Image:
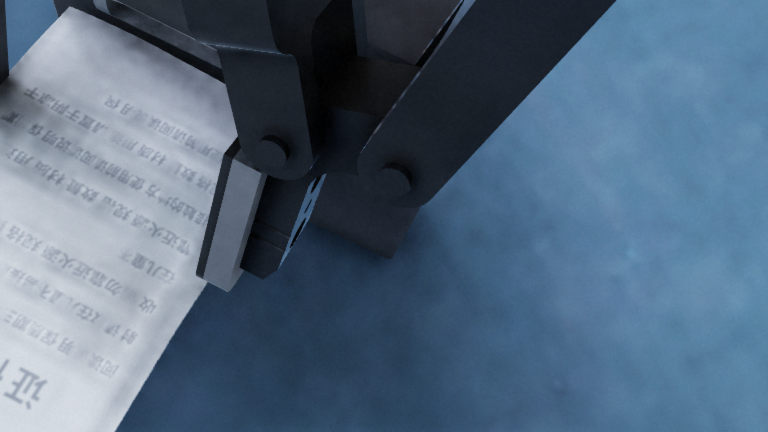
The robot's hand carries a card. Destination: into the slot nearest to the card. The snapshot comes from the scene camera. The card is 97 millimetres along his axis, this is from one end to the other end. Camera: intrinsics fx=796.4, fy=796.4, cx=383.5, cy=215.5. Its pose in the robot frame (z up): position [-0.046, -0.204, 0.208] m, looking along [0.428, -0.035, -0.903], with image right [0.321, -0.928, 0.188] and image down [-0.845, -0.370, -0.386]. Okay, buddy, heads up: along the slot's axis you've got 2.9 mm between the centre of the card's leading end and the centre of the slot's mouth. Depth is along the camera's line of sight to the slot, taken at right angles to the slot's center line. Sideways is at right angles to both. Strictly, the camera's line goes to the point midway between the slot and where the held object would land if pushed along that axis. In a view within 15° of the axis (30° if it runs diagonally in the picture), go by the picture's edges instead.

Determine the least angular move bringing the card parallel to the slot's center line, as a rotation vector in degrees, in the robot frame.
[0, 1, 1]
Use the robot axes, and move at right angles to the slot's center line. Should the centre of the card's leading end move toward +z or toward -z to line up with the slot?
+z
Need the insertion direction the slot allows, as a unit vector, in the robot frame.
[1.00, -0.08, 0.00]
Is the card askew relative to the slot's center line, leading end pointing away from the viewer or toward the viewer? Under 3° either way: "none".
none
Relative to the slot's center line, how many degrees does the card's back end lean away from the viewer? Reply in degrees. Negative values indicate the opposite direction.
1.0
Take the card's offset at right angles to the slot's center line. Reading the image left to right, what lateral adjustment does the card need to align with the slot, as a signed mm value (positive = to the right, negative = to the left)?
+8 mm
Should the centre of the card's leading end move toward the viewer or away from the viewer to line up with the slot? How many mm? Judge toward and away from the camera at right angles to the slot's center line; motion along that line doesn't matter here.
Toward, 6 mm
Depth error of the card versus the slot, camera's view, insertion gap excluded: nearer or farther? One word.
farther
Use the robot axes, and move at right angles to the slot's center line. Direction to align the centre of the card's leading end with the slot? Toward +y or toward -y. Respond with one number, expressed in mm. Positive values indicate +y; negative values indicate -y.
-10
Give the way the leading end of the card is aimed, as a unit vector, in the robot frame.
[1.00, -0.09, 0.01]
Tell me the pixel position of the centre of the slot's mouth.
[231, 64]
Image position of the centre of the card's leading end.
[184, 62]
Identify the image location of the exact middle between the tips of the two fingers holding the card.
[97, 172]
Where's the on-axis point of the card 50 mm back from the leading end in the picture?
[50, 253]
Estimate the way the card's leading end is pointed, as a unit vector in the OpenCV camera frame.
[0.41, -0.81, 0.42]
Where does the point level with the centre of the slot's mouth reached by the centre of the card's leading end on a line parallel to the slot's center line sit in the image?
[190, 53]
